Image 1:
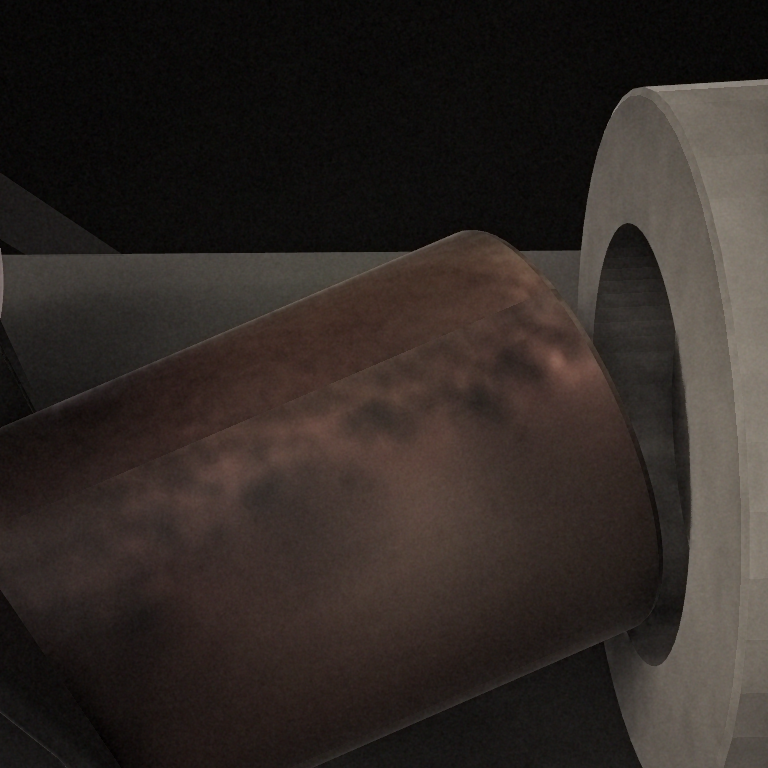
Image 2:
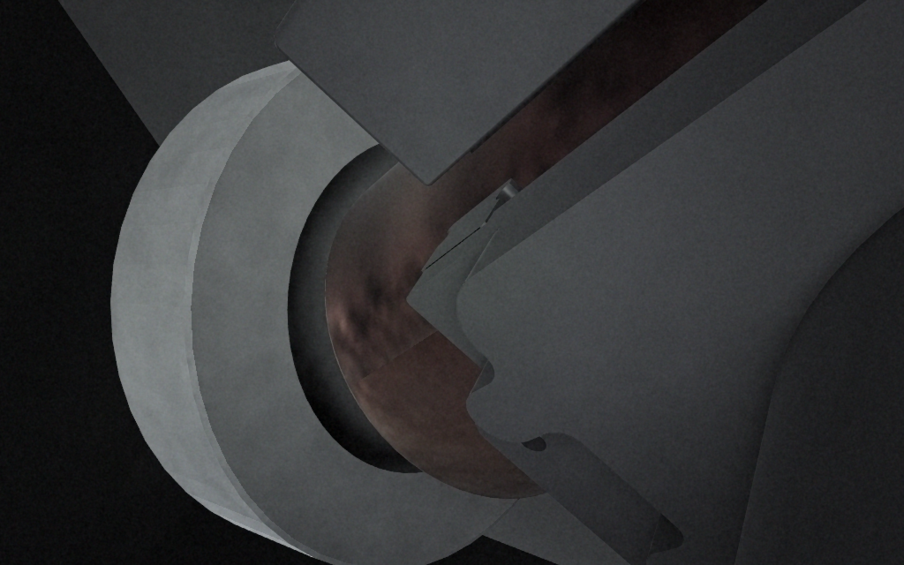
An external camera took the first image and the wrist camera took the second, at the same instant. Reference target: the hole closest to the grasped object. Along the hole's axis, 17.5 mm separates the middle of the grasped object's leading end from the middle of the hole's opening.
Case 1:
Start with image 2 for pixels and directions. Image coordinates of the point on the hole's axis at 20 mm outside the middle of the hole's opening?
(489, 307)

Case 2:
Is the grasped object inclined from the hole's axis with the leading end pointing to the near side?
No

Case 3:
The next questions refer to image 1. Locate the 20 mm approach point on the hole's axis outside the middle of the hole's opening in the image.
(523, 445)

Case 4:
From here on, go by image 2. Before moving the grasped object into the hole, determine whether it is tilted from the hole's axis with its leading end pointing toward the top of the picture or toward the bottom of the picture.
Down

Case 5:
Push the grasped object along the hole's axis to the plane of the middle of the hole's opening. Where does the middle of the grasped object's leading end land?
(432, 318)

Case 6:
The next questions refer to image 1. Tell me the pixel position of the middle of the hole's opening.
(630, 441)

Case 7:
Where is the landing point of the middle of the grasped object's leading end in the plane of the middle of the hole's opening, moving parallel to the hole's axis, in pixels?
(626, 424)

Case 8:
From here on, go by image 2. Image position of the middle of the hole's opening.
(429, 304)

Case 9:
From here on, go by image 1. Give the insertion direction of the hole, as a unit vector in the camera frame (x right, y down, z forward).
[1.00, -0.05, -0.05]

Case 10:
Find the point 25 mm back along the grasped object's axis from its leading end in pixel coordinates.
(419, 478)

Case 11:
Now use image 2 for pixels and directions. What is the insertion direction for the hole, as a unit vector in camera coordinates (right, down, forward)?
[-0.69, -0.02, 0.72]

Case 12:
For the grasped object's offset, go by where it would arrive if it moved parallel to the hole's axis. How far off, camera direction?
1.3 mm too far from the camera.

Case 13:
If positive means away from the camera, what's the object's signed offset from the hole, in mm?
+1.3 mm

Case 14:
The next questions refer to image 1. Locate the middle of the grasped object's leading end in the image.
(535, 428)

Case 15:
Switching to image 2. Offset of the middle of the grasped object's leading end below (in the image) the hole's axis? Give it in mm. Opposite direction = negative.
+3.5

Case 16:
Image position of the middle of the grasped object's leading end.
(483, 322)
